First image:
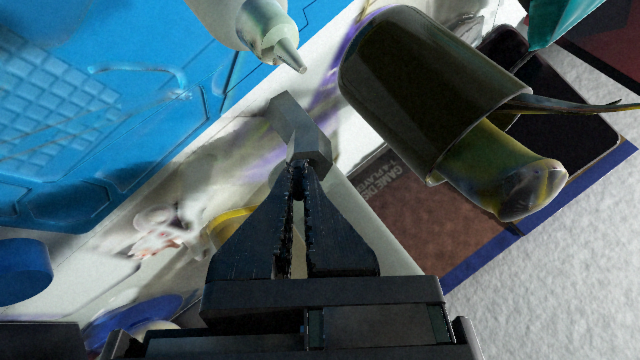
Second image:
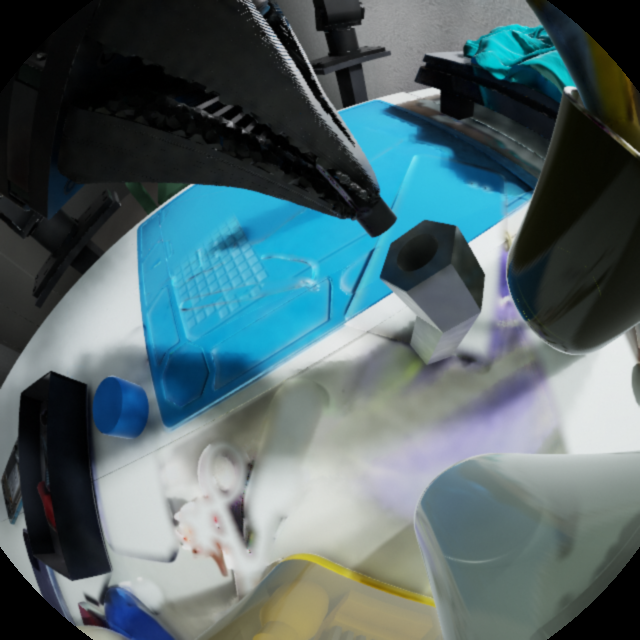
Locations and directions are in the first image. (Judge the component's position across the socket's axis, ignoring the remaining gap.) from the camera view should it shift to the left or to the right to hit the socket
to the right

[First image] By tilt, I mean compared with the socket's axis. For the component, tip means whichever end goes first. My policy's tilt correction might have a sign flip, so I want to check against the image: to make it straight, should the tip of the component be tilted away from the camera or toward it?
The tip should be tilted toward the camera.

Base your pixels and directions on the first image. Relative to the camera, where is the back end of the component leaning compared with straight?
Toward the camera

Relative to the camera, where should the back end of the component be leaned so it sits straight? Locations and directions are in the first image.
Away from the camera

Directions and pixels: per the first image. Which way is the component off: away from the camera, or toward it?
toward

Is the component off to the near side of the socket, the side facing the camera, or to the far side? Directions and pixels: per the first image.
near
